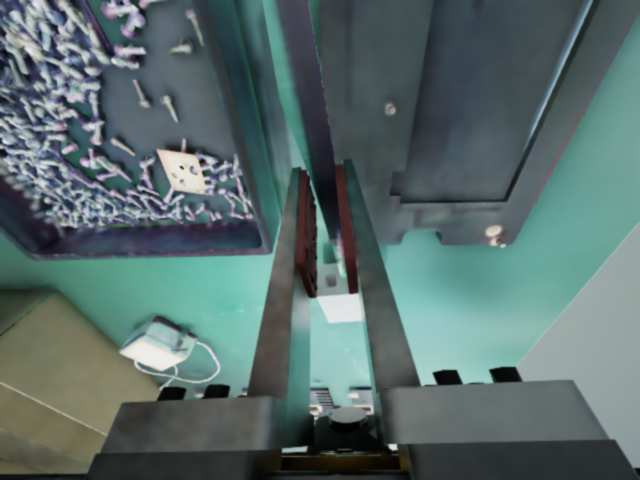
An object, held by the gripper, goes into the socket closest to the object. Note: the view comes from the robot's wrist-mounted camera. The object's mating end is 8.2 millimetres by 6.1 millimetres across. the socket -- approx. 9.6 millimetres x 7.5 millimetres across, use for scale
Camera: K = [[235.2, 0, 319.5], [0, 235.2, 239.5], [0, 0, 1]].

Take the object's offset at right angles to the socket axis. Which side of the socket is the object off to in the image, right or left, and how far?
Right, 9.3 mm

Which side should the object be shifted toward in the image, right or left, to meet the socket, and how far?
Left, 9.3 mm

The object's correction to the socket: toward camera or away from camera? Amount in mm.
Away from camera, 4.5 mm.
